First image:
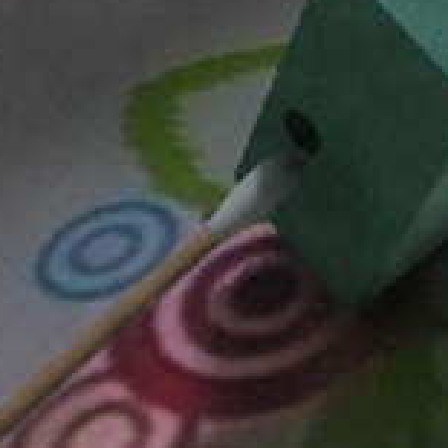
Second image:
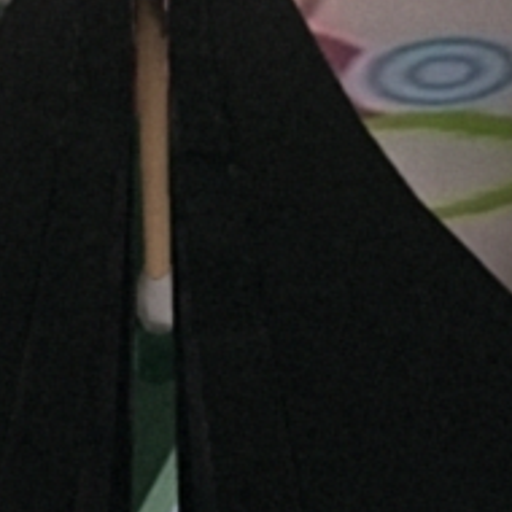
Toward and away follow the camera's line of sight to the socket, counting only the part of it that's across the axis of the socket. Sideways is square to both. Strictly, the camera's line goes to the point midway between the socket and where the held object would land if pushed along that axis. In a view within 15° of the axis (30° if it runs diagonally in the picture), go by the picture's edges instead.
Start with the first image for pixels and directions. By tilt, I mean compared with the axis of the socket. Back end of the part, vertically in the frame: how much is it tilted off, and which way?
6°, down
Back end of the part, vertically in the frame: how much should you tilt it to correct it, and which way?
6°, up
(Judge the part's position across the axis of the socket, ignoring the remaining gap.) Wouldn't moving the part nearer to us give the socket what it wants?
Yes
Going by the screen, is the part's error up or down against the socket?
The error is down on the screen.
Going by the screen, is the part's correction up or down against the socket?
The correction is up on the screen.
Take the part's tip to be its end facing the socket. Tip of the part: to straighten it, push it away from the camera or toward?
Away
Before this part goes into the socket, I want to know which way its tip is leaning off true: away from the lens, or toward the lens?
Toward the lens
